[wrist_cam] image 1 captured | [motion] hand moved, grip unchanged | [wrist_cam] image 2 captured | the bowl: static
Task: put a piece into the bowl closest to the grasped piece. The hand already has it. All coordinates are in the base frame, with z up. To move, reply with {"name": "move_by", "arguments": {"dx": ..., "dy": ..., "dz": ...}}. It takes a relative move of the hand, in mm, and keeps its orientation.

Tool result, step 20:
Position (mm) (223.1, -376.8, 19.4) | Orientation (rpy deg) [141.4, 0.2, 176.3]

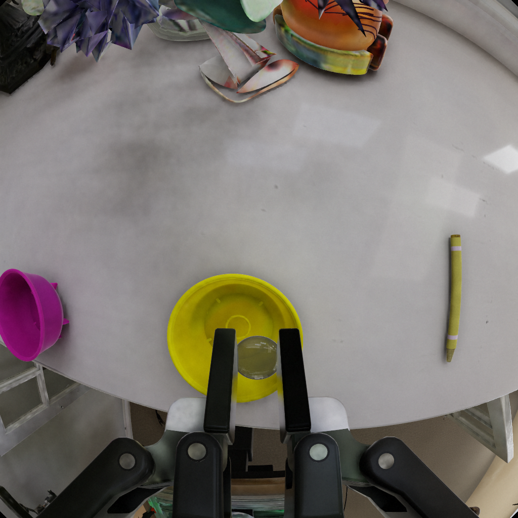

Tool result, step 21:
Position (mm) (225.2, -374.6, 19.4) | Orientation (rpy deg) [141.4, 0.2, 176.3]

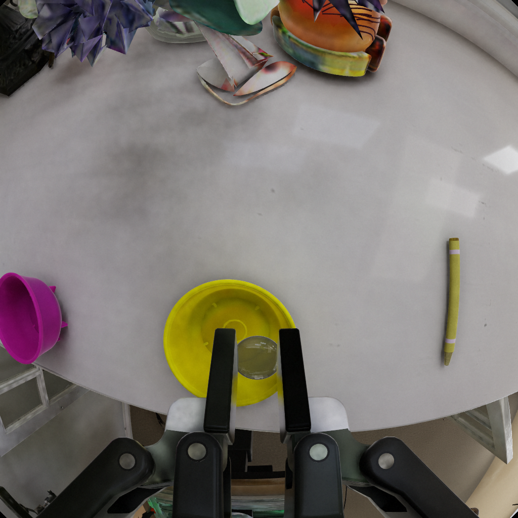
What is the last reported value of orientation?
[141.4, 0.2, 176.3]
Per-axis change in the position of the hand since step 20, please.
(2.1, 2.2, 0.0)
